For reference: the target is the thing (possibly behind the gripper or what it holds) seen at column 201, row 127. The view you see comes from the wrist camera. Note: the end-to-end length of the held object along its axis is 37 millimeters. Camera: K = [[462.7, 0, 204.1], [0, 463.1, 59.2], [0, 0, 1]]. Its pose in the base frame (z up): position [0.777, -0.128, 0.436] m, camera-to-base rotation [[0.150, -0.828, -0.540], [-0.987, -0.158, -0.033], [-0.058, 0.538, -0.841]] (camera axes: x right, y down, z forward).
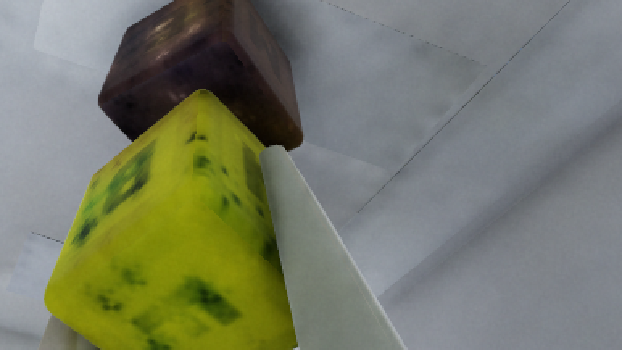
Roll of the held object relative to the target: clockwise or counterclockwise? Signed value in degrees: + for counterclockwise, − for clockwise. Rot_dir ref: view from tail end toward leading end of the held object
+10

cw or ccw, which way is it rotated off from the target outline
ccw

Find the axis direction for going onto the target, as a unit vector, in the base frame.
[0.00, 0.00, -1.00]

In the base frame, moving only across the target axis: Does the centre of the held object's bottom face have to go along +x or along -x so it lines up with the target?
+x

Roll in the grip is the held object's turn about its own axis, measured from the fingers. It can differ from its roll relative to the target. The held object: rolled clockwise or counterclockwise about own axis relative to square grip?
Counterclockwise

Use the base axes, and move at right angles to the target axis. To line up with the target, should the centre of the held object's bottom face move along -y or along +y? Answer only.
+y

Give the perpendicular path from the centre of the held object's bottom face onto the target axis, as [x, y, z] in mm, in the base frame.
[11.9, 1.5, 0.0]

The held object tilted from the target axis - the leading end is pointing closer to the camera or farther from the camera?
Farther

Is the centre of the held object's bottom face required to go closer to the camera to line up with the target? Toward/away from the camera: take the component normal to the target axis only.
Yes

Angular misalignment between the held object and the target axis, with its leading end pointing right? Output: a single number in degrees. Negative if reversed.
-1

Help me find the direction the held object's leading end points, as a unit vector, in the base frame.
[-0.19, 0.00, -0.98]
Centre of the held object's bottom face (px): [198, 179]
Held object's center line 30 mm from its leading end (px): [192, 284]
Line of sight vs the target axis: 41°
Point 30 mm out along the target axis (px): [190, 240]
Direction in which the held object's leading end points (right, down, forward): [0.02, -0.37, 0.93]
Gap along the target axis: 0.47 cm
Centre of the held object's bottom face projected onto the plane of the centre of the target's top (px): [199, 165]
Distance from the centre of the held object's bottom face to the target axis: 1.20 cm
